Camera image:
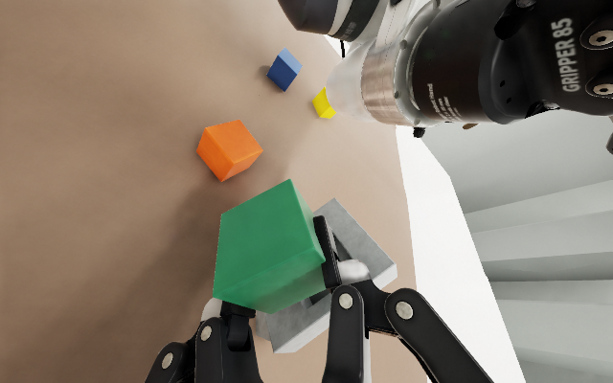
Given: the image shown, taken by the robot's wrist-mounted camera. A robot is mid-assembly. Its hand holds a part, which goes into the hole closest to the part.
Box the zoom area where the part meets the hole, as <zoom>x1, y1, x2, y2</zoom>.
<zoom>230, 193, 420, 383</zoom>
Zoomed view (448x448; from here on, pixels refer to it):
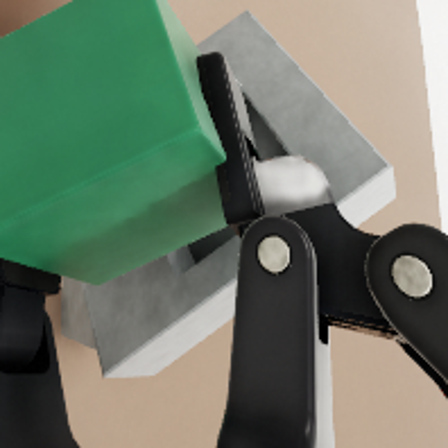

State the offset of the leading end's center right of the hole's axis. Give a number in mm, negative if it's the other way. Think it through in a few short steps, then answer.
Leading end at (158, 160), hole at (205, 159)
Gap along the axis ≈ 27.2 mm
Pushed straight in, it lands at (193, 187)
Its miss has a component of 13.6 px left
Scale that way ≈ 2.77 px/mm
Offset = 13.6 / 2.77 = 4.9 mm
=> -4.9

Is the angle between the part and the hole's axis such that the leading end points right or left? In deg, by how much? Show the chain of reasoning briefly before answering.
Leading end at (158, 160)
30 mm back along its center line: (107, 116)
If it were straight, that would be at (106, 118)
The difference has a component of 1.4 px right
At about 3.67 px/mm, that's 1.4 / 3.67 = 0.4 mm
Its rear end leans asin(0.4 / 30) = 1° that way, so its leading end points left
=> 1 deg left

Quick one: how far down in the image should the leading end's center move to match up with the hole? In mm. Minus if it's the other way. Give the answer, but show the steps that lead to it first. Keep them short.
Leading end at (158, 160), hole at (205, 159)
Gap along the axis ≈ 27.2 mm
Pushed straight in, it lands at (193, 187)
Its miss has a component of 25.5 px down in the image
Scale that way ≈ 3.03 px/mm
Offset = 25.5 / 3.03 = 8.4 mm
=> -8.4

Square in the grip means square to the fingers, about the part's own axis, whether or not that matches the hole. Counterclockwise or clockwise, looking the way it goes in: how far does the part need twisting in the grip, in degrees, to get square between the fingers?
clockwise, 9 degrees

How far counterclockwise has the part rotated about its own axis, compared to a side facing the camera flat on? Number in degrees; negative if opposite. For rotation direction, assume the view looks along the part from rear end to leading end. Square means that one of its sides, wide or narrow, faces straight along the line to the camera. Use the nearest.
-31

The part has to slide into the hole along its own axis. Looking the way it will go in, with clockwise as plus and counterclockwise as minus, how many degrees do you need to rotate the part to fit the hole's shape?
-10°

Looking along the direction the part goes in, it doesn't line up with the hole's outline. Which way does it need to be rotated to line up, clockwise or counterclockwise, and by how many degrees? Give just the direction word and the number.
counterclockwise 10

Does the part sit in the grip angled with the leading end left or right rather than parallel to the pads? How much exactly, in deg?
3 deg right
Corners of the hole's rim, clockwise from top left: (122, 143), (228, 68), (311, 180), (176, 279)
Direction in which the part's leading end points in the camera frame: [0.38, 0.62, 0.68]
